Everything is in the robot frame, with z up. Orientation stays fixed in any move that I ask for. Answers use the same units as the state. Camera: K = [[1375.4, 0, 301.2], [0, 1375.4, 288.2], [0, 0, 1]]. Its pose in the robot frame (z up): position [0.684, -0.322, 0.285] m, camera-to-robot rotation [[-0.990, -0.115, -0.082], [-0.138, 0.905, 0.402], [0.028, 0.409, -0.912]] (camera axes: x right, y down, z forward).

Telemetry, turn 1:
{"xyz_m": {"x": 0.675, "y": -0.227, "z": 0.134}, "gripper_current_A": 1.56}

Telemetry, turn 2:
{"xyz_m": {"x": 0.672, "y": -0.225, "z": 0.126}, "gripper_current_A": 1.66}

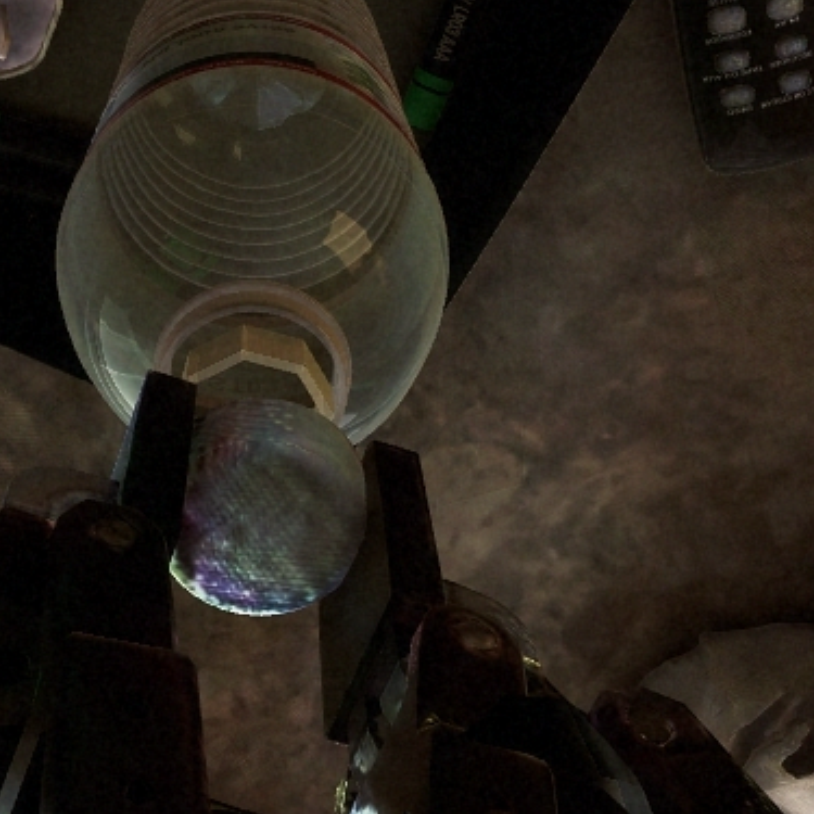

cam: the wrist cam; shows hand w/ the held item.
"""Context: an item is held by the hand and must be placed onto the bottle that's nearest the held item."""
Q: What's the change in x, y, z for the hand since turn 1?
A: {"x": -0.003, "y": 0.002, "z": -0.008}
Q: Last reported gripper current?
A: 1.66 A
